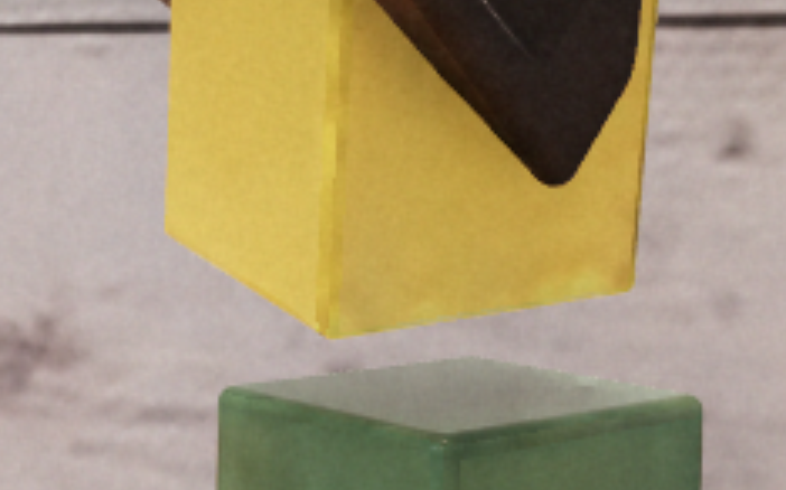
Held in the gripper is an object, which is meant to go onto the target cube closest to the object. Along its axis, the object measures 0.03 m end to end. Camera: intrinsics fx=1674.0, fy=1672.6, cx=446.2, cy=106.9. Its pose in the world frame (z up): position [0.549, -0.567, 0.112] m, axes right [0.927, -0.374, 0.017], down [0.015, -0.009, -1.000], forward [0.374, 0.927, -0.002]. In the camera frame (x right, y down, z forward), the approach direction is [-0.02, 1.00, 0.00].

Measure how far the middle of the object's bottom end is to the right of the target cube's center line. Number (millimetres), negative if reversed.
-6

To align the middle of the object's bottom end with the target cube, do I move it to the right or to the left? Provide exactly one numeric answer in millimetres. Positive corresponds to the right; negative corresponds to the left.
6

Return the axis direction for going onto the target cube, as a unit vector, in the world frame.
[0.00, 0.00, -1.00]

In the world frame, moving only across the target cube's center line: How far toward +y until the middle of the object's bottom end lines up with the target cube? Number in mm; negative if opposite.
-3

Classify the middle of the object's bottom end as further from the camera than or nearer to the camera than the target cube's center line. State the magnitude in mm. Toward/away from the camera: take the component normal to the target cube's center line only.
further, 1 mm
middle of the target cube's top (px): (460, 389)

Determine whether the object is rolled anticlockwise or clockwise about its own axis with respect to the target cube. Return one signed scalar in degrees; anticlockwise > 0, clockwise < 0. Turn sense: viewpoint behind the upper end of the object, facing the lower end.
-9.3

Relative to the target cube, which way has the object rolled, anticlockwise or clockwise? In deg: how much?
clockwise, 9.3°
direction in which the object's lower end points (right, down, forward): [-0.06, 0.98, 0.20]

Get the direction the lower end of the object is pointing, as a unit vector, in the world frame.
[0.04, 0.20, -0.98]

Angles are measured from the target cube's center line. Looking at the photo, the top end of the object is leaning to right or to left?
right

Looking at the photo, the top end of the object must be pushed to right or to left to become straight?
left

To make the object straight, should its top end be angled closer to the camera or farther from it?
It should be angled farther from the camera.
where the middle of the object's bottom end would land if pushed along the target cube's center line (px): (392, 385)

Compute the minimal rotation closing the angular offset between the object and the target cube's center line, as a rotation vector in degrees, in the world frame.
[-12, 2, 0]
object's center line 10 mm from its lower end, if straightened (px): (396, 144)

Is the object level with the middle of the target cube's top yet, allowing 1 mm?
no
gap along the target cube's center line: 10 mm
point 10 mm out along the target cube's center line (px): (462, 267)
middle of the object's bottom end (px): (394, 265)
